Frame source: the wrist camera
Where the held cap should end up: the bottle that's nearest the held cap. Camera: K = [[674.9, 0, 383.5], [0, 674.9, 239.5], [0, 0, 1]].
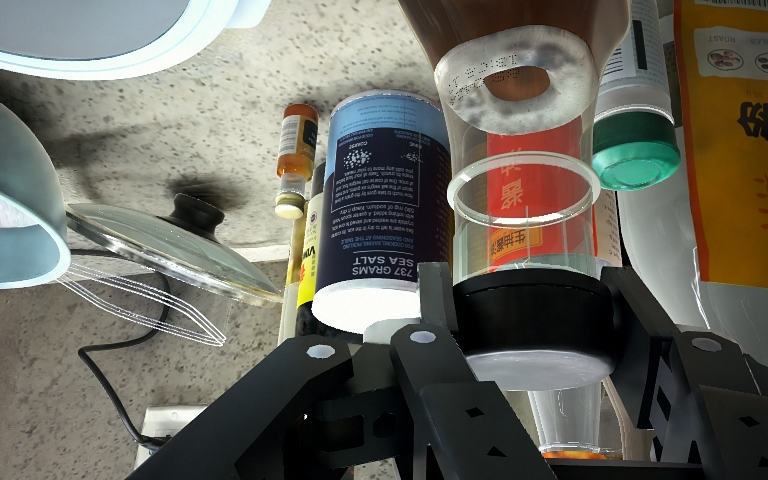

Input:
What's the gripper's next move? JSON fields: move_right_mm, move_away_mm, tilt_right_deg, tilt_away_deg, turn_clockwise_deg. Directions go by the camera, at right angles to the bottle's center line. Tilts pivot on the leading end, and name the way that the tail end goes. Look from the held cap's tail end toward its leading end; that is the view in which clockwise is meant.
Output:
{"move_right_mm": -0.1, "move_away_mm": 0.1, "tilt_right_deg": -1, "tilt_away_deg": 0, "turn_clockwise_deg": 0}
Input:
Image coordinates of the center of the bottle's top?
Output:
[524, 291]
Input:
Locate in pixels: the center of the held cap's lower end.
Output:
[525, 299]
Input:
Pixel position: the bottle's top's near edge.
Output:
[523, 262]
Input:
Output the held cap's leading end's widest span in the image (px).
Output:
168 px
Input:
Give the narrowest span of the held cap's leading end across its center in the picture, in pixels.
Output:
60 px
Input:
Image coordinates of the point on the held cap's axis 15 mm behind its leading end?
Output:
[528, 359]
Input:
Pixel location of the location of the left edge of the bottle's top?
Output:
[453, 292]
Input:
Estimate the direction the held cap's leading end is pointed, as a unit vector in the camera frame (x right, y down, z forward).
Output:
[0.04, -0.90, 0.44]
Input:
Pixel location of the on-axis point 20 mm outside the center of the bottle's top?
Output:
[527, 372]
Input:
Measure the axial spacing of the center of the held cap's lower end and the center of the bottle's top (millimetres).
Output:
2.1 mm
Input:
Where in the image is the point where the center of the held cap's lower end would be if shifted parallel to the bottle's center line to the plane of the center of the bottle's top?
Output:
[524, 290]
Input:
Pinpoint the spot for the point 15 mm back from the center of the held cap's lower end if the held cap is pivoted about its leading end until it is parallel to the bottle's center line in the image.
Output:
[527, 359]
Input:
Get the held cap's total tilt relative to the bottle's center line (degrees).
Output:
1.0°
